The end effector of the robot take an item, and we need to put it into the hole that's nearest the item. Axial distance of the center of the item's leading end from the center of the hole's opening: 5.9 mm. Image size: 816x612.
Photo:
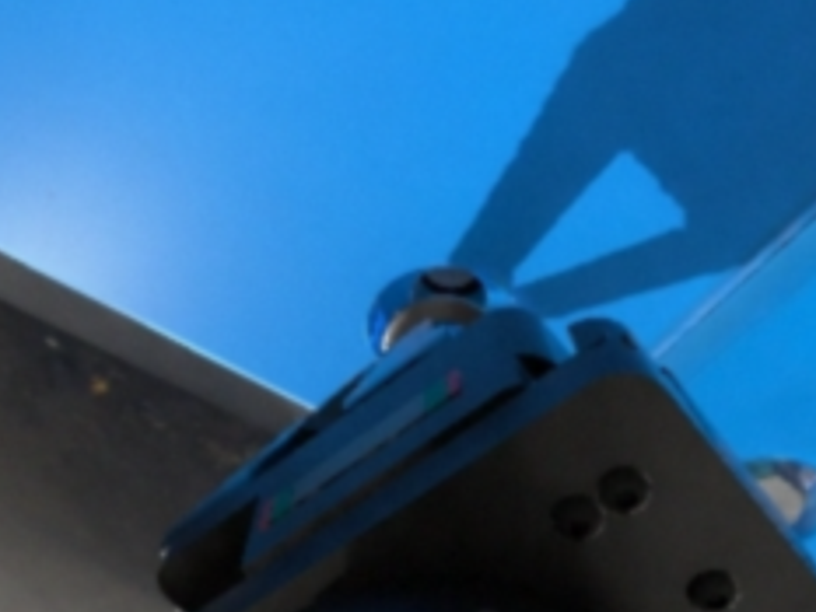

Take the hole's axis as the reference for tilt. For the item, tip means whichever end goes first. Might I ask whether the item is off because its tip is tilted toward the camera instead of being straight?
No
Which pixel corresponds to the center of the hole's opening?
(444, 332)
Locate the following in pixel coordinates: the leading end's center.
(443, 345)
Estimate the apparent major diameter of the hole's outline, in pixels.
155 px
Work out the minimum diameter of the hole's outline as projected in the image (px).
122 px
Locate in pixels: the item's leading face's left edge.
(384, 338)
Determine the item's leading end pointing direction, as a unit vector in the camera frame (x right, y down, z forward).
[0.09, -0.50, 0.86]
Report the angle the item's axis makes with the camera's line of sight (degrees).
34 degrees
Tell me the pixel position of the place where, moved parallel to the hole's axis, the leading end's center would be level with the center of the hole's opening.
(445, 331)
